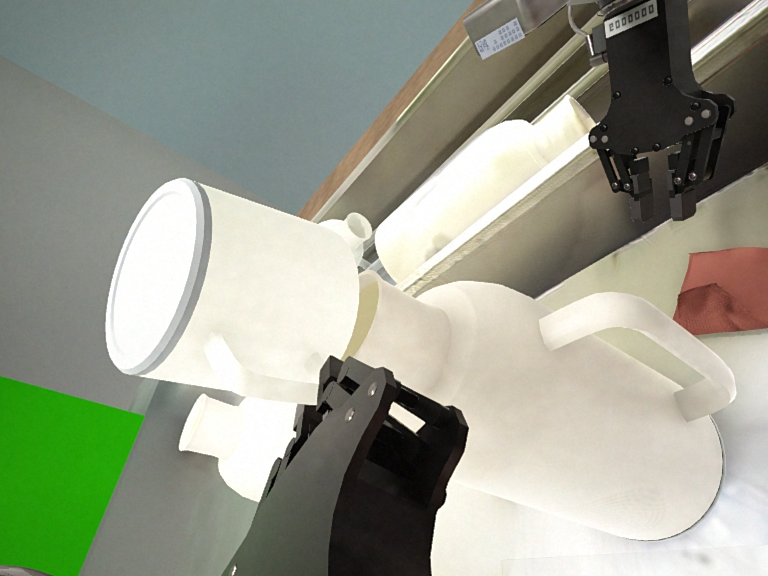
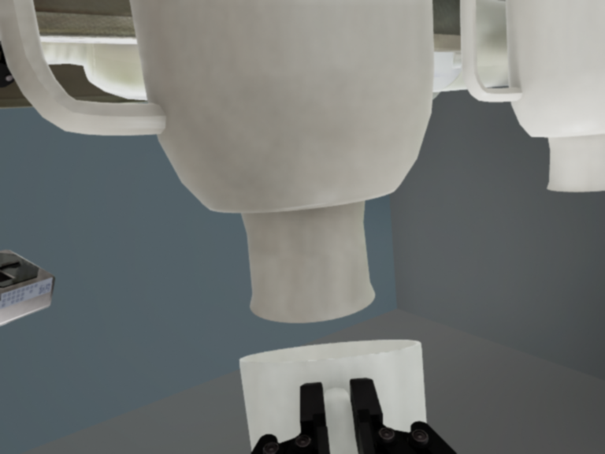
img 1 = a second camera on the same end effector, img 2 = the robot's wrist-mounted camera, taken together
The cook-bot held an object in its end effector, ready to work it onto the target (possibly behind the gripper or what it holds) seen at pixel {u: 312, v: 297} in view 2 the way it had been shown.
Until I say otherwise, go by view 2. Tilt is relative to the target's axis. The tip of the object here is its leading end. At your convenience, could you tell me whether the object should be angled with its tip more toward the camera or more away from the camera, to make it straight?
Toward
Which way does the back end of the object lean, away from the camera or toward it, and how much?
Toward the camera, 21 degrees.
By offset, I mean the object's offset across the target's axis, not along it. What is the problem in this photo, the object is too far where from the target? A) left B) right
B
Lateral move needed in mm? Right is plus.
-6 mm
